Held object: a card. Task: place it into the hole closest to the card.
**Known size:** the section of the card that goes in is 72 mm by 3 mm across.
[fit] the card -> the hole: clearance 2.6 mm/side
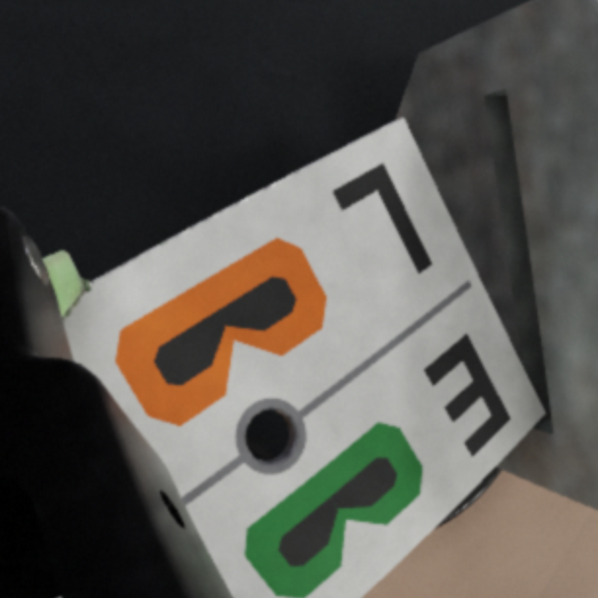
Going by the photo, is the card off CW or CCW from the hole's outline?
It's off 3° CCW.
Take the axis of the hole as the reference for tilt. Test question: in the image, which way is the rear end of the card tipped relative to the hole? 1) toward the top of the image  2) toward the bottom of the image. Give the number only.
2
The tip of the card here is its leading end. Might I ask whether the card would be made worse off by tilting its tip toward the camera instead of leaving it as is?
No
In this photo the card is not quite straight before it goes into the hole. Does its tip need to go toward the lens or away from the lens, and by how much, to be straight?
Toward the lens, 8°
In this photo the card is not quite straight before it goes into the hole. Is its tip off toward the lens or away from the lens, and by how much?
Away from the lens, 8°
